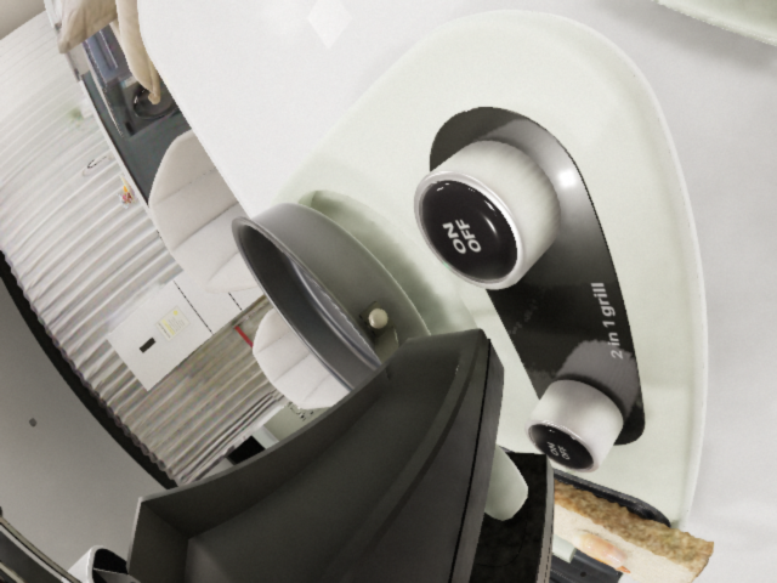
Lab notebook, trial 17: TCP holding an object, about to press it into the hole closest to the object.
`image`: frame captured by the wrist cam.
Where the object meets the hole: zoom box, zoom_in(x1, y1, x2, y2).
zoom_in(170, 60, 620, 510)
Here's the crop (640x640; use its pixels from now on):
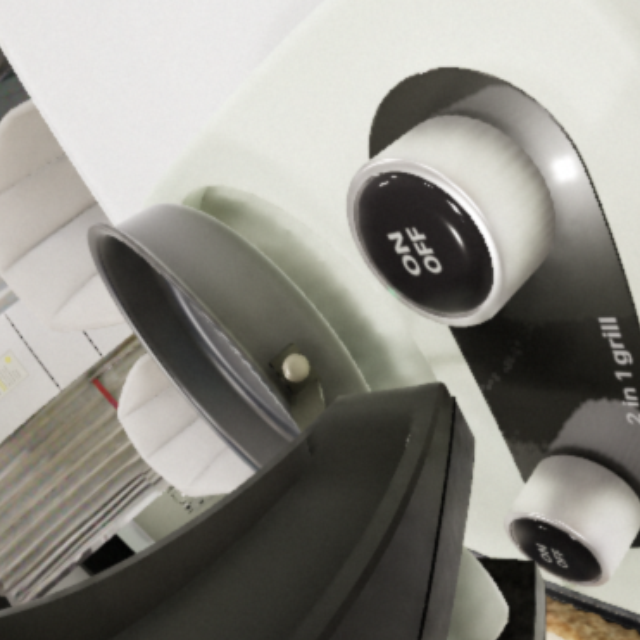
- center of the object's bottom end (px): x=262, y=342
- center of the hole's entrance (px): x=298, y=356
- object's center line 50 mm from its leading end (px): x=174, y=418
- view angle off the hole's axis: 70°
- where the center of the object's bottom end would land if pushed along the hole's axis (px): x=266, y=339
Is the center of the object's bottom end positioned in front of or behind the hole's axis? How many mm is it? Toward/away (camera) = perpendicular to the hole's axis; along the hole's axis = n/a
behind, 16.2 mm
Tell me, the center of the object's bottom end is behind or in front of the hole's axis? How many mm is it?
behind, 16.2 mm
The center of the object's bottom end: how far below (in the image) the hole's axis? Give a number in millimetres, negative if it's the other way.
-14.4
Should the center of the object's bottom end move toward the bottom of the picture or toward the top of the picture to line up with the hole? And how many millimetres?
down, 14.4 mm
